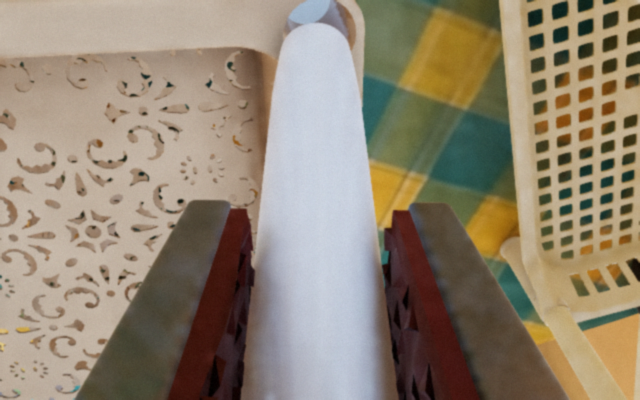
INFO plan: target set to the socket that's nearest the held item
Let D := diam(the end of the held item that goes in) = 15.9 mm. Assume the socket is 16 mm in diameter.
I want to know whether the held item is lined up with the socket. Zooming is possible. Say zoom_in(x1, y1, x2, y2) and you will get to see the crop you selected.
zoom_in(140, 0, 460, 320)
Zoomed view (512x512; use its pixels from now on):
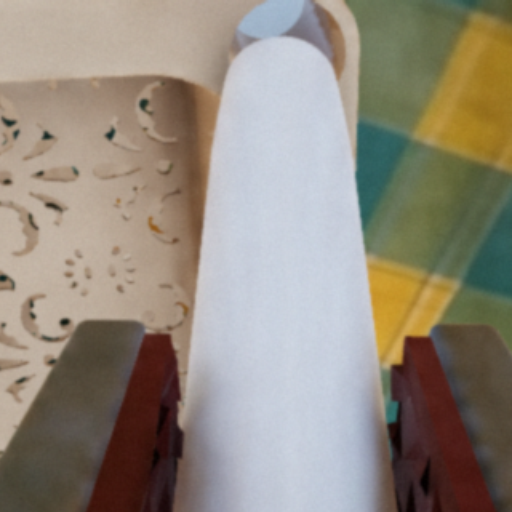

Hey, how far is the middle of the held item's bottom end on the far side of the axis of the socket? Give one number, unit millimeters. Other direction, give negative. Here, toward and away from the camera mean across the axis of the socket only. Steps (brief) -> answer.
Leading end at (280, 88), socket at (287, 56)
Gap along the axis ≈ 6.1 mm
Pushed straight in, it lands at (276, 73)
Its miss has a component of 11.3 px farther from the camera
Scale that way ≈ 6.98 px/mm
Offset = 11.3 / 6.98 = 1.6 mm
=> +1.6

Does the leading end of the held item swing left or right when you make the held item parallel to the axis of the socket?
left

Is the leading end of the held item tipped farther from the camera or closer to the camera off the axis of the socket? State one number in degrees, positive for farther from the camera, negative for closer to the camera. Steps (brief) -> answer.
Leading end at (280, 88)
50 mm back along its center line: (283, 342)
If it were straight, that would be at (343, 280)
The difference has a component of 43.5 px farther from the camera
At about 8.99 px/mm, that's 43.5 / 8.99 = 4.8 mm
Its back end leans asin(4.8 / 50) = 6° that way, so its leading end points closer to the camera
=> -6
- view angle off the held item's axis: 28°
